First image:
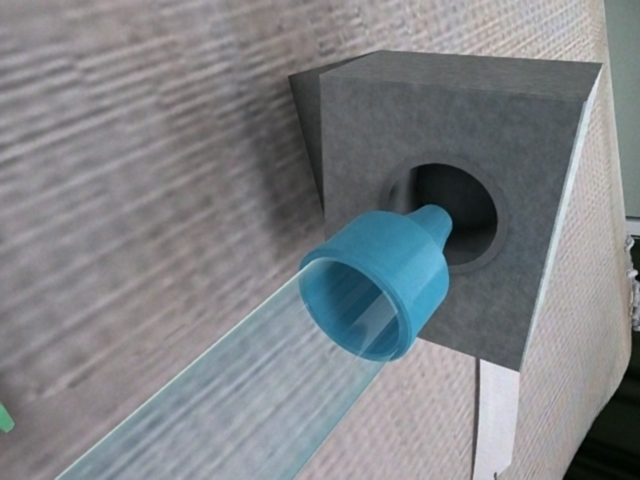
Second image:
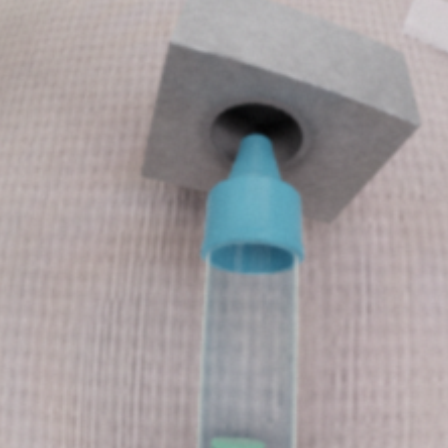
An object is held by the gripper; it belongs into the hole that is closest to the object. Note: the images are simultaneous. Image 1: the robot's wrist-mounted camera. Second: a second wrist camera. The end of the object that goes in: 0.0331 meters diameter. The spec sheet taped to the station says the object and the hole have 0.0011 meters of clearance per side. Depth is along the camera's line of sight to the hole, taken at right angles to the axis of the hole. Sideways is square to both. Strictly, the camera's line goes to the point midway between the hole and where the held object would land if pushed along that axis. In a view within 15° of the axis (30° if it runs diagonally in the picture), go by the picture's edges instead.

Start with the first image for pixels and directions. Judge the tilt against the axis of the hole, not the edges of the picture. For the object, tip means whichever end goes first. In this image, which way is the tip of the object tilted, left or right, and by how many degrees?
Right, 4 degrees

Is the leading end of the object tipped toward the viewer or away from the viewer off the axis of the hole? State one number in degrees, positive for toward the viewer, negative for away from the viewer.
8

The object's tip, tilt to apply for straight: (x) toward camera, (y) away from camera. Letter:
y
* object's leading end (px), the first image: (436, 219)
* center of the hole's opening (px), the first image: (439, 216)
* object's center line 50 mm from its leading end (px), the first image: (344, 314)
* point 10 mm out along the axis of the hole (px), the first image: (428, 230)
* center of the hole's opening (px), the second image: (256, 137)
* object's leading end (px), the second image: (256, 141)
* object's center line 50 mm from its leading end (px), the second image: (252, 265)
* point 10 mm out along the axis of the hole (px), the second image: (254, 156)
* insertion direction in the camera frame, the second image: [0.07, -0.91, 0.42]
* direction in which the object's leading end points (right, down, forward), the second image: [0.03, -0.96, 0.28]
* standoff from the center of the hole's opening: 1.7 mm
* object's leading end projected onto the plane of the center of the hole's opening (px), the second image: (256, 138)
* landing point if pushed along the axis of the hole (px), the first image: (438, 217)
